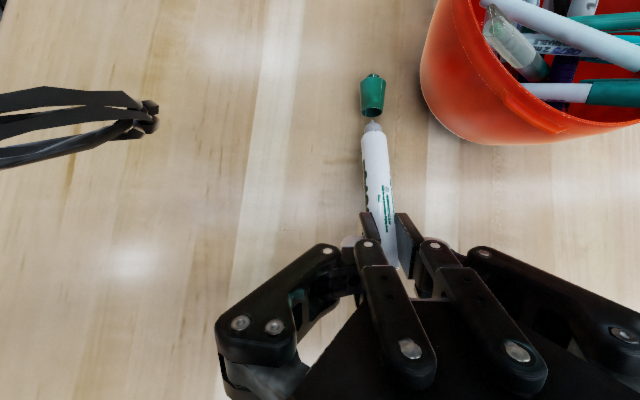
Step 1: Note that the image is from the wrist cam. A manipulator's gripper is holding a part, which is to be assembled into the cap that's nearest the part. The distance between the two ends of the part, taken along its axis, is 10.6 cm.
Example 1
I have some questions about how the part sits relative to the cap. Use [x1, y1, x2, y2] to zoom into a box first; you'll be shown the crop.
[330, 70, 430, 170]
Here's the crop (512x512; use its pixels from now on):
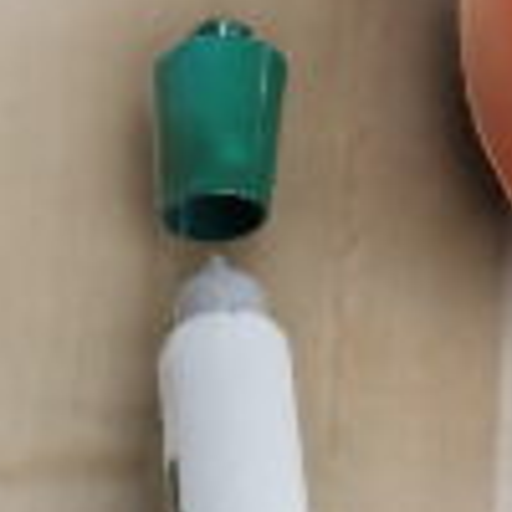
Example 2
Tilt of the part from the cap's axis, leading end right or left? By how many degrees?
left, 5°
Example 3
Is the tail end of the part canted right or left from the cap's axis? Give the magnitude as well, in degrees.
right, 5°
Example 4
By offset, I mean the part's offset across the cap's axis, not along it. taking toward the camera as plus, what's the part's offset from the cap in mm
-2.4 mm
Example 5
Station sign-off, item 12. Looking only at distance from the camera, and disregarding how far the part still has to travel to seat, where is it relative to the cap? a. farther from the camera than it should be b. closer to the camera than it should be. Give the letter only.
a
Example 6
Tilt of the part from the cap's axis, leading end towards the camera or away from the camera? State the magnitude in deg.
away, 14°
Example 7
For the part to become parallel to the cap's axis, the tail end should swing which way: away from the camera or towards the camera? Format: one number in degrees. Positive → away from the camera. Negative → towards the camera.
14
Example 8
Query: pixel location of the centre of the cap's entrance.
(214, 218)
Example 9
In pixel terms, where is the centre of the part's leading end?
(215, 256)
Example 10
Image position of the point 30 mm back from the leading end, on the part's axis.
(230, 438)
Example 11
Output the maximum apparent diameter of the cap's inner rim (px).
101 px
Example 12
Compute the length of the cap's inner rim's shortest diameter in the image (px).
46 px
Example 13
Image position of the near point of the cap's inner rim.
(214, 194)
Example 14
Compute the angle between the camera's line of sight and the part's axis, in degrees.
52°
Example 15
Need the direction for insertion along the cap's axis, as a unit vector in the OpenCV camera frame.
[0.06, -0.99, 0.15]
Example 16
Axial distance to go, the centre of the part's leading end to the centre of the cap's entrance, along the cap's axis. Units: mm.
4.5 mm
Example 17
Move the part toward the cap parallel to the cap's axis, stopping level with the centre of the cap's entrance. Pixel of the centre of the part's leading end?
(216, 226)
